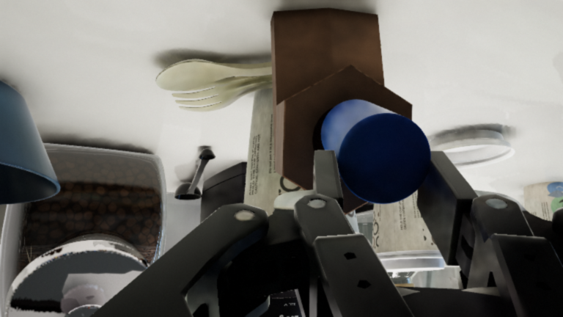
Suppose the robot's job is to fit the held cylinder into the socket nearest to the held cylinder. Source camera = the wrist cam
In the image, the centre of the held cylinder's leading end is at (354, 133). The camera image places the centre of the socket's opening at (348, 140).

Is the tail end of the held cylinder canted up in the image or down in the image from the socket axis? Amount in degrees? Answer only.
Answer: Down, 9°
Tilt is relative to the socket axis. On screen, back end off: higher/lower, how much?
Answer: Lower, 9°
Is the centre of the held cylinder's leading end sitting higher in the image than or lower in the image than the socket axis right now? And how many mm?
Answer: Higher, 2.9 mm
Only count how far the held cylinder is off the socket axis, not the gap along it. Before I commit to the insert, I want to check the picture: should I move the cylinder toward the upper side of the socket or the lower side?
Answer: Move it toward the lower side in the picture.
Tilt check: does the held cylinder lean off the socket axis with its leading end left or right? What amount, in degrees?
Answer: Right, 5°
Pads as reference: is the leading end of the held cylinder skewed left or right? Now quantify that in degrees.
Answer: Left, 2°
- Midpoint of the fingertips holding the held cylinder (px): (376, 176)
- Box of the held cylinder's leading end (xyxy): [320, 99, 388, 166]
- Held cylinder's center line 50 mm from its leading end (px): (378, 154)
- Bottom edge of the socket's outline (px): (348, 176)
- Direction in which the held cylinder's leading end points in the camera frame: [-0.01, -0.19, 0.98]
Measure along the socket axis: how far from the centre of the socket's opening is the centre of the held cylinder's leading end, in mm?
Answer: Unclear when looking along the axis: roughly 0 to 13 mm. A look from the side would help.
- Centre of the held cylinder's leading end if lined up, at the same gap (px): (351, 140)
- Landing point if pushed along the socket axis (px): (351, 133)
